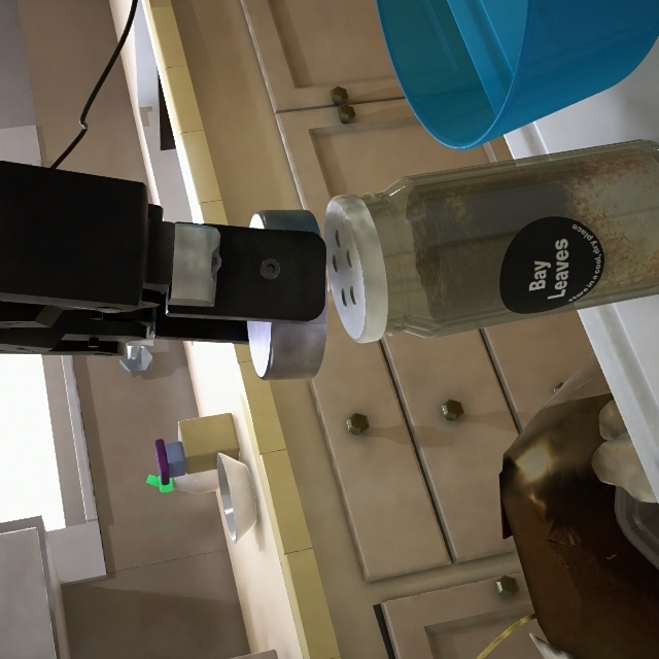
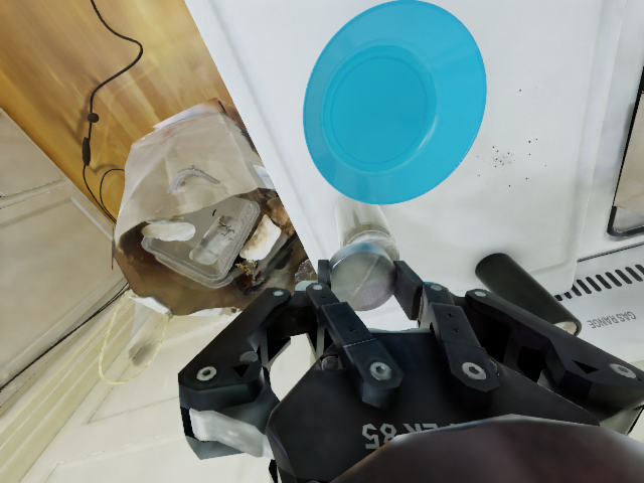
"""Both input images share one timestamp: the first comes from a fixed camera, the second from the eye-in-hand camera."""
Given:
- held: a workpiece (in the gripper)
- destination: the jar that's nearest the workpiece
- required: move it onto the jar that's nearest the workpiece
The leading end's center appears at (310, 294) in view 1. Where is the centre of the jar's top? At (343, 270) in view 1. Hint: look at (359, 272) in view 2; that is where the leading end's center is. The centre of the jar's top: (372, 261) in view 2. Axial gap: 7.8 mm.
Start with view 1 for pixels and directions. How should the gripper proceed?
Tilt the workpiece's rear end 8 degrees toward the bottom of the picture, pivoting on its leading end. Shift the workpiece 4.5 mm toward the top of the picture and 9.5 mm to the near side. Then guide it straight on.
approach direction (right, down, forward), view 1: [0.96, -0.18, 0.22]
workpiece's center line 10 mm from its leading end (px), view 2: (361, 279)
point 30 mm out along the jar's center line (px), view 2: (381, 291)
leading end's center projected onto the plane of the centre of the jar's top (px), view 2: (357, 265)
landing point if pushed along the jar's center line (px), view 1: (338, 289)
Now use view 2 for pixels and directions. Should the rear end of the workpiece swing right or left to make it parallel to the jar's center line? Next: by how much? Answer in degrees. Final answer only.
left, 3 degrees
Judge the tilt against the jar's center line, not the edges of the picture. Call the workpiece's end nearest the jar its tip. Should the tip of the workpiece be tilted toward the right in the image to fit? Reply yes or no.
yes
